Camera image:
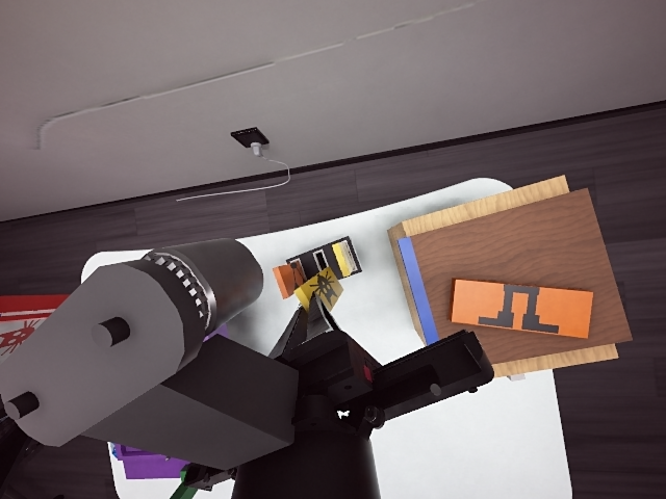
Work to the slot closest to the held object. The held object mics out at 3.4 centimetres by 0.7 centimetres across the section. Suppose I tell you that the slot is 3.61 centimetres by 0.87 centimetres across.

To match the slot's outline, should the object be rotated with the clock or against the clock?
with
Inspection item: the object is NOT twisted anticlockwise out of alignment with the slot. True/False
False
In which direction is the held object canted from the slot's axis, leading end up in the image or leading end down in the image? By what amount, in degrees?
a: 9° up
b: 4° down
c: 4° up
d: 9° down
c
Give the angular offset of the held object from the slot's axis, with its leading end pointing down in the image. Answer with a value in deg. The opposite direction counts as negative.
-4
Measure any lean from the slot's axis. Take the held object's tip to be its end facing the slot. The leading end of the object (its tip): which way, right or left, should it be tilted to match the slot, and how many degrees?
Left, 5°
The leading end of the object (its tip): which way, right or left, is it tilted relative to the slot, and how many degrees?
Right, 5°
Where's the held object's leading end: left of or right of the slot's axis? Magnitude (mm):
Right, 18.4 mm
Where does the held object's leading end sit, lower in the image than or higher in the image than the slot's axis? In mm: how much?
Lower, 14.0 mm
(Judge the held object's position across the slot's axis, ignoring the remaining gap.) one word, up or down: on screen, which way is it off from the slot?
down
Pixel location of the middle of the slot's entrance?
(322, 265)
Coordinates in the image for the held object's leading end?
(334, 279)
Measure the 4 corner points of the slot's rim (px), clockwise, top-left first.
(314, 253), (321, 250), (331, 277), (324, 280)
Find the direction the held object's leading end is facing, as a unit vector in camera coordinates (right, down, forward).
[0.23, -0.10, 0.97]
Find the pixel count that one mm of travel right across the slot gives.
0.7
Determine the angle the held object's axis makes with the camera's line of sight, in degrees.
19°
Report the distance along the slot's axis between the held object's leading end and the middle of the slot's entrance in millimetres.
Can't tell exactly when looking along the axis: about 16 to 45 mm. A look from the side would help.
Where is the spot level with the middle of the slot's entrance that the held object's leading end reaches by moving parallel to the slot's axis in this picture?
(336, 276)
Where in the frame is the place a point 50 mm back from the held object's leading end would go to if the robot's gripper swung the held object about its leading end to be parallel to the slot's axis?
(327, 287)
